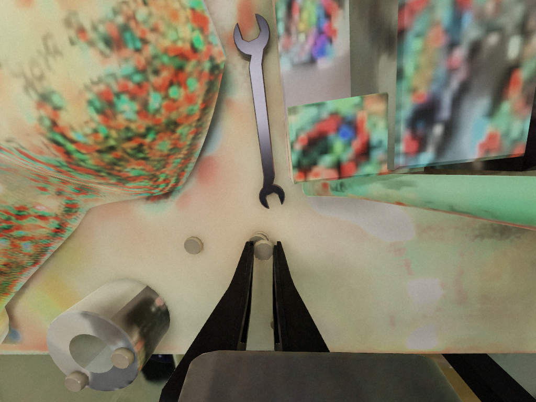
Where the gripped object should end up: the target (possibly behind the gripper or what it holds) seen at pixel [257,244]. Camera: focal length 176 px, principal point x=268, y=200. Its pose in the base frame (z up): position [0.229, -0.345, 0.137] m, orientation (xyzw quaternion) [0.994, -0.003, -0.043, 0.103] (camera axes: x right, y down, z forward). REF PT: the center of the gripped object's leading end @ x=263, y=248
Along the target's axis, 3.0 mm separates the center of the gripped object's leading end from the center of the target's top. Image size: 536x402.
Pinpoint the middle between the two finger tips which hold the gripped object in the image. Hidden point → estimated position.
x=263, y=246
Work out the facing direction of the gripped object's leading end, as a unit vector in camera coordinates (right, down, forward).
[-0.01, -0.22, 0.98]
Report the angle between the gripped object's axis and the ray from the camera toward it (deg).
28°
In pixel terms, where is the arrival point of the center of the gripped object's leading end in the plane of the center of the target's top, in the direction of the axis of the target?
x=263, y=247
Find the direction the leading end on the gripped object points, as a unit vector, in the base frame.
[-0.09, 0.01, -1.00]
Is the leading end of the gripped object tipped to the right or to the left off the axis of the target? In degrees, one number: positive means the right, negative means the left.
-5
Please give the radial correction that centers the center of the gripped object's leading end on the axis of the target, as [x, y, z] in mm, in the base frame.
[-5.3, 1.9, 0.0]
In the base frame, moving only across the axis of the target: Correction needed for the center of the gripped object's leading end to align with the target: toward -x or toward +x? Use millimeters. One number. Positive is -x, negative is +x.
5.3
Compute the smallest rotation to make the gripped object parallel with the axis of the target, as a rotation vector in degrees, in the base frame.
[-1, -5, 0]
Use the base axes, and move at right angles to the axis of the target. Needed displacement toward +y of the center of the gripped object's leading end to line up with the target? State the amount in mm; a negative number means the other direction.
1.9
